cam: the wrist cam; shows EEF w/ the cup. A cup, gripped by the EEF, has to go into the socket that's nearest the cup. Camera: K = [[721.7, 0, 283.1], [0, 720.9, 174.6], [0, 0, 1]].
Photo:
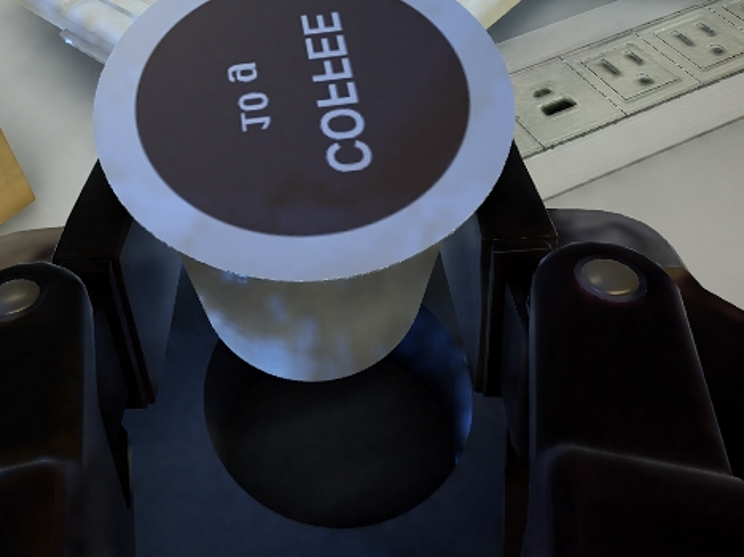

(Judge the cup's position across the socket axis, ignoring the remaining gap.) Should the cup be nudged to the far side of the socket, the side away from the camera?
No
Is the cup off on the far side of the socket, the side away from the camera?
Yes
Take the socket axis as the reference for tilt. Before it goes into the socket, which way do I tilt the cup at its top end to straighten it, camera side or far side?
Far side
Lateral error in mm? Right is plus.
-3 mm
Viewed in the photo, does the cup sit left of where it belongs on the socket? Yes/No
Yes
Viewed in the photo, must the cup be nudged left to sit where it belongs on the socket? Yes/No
No
